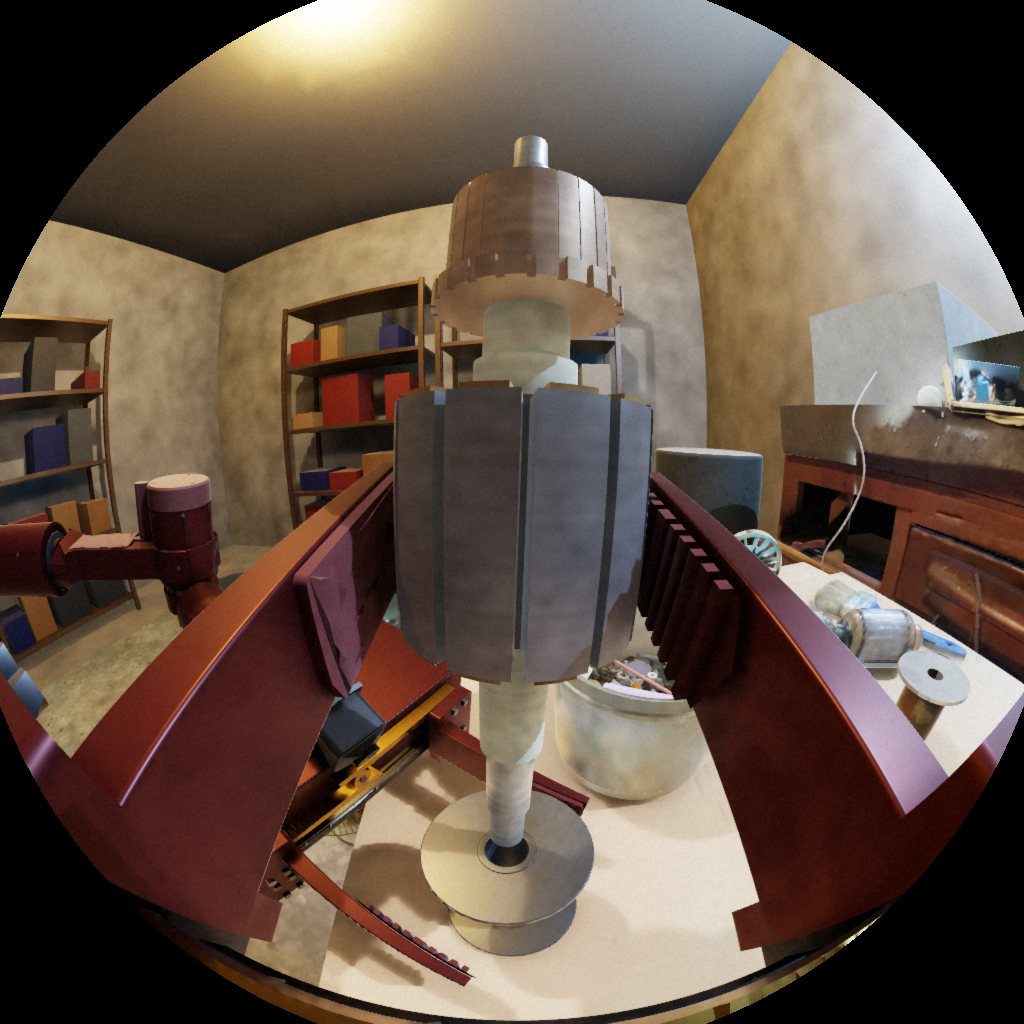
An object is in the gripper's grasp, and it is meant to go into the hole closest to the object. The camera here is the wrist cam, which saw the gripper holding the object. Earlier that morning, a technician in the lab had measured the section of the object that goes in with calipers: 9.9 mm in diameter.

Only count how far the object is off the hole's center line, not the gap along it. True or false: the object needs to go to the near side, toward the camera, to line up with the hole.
True

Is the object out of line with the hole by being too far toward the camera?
No

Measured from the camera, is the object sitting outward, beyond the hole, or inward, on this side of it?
Outward

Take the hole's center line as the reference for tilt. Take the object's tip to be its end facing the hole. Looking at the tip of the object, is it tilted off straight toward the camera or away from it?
Toward

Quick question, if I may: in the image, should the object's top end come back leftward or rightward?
It should come back 4° leftward.
